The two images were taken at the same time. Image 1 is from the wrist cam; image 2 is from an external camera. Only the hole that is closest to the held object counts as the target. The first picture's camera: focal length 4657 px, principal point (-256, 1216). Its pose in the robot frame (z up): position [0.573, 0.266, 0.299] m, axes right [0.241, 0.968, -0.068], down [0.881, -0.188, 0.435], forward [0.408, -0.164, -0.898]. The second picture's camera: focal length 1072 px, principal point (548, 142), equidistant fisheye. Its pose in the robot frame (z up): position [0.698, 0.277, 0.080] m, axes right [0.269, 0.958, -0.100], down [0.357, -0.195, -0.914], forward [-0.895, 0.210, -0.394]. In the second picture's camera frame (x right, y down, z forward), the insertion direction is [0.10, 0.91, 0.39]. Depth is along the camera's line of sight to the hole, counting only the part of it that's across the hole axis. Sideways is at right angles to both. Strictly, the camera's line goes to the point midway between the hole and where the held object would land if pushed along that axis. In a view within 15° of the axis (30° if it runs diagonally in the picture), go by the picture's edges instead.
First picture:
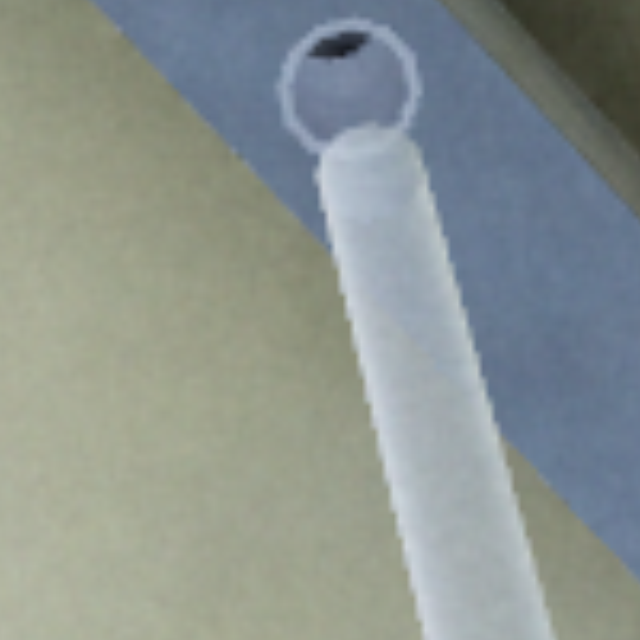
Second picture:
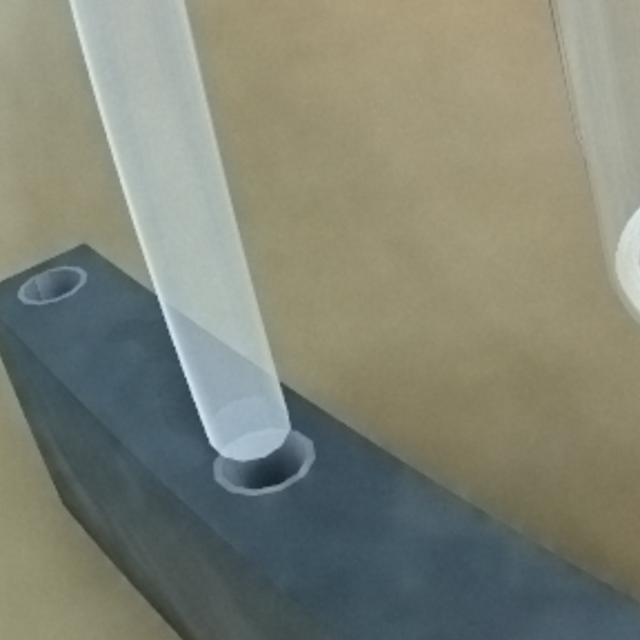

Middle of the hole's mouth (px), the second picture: (263, 460)
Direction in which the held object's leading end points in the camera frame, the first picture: [-0.01, -0.62, 0.79]
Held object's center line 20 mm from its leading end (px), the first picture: (412, 339)
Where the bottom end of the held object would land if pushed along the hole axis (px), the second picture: (268, 489)
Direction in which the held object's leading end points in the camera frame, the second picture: [0.02, 0.82, 0.58]
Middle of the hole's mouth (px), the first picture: (349, 89)
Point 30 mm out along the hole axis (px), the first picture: (378, 217)
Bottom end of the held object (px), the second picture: (249, 428)
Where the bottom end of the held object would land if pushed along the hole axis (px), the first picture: (364, 149)
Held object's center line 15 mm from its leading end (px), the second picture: (199, 269)
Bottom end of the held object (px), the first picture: (369, 173)
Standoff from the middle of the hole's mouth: 0.006 m
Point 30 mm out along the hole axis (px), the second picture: (161, 87)

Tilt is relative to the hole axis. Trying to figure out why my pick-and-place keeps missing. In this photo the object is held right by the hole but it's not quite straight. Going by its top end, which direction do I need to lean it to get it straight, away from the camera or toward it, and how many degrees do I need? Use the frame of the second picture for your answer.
Away from the camera, 13°

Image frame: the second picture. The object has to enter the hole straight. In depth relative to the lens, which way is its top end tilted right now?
Toward the lens

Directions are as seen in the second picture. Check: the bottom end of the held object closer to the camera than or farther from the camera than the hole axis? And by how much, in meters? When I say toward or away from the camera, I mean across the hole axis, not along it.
0.004 m closer

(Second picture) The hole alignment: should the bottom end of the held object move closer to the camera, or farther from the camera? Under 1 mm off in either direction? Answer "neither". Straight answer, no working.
Farther

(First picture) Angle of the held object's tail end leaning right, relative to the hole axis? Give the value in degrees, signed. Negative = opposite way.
4
